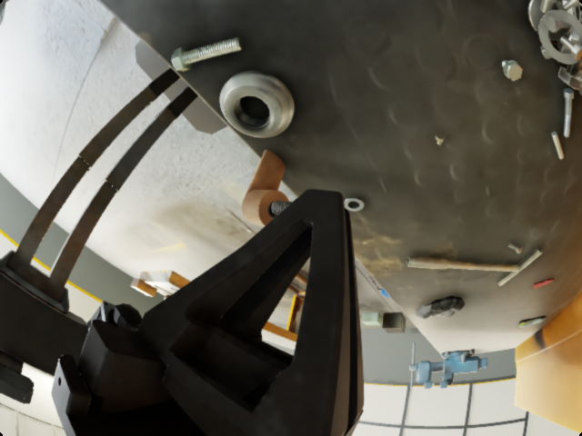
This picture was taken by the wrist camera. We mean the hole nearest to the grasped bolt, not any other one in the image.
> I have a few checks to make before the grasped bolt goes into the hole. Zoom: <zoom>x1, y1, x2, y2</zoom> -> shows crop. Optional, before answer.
<zoom>160, 130, 300, 270</zoom>
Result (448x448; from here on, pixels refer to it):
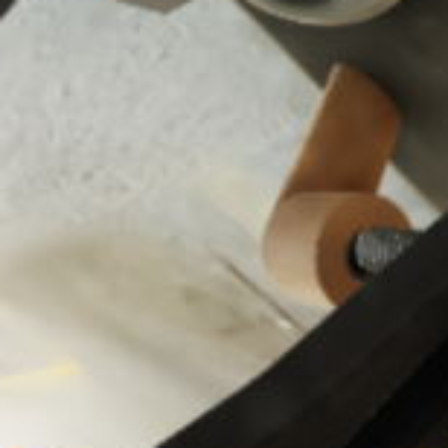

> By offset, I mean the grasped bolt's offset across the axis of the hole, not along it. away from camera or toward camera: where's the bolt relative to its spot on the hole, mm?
toward camera, 23.1 mm

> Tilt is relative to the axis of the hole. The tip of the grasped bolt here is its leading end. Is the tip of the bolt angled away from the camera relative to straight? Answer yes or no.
no

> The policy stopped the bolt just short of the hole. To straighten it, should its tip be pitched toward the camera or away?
Its tip should be pitched away from the camera.
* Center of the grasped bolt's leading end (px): (366, 248)
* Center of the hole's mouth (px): (368, 255)
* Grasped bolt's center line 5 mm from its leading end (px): (398, 251)
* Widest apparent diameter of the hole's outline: 47 px
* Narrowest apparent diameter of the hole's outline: 39 px
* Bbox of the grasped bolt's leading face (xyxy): [353, 225, 379, 270]
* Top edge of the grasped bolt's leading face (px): (369, 225)
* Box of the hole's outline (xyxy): [348, 232, 387, 278]
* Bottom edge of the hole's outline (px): (364, 278)
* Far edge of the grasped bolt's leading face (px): (379, 250)
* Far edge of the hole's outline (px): (387, 258)
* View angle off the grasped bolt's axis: 54.9°
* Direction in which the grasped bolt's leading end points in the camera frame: [-0.85, -0.10, 0.52]
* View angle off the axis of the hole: 34.0°
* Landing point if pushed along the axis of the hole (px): (257, 233)
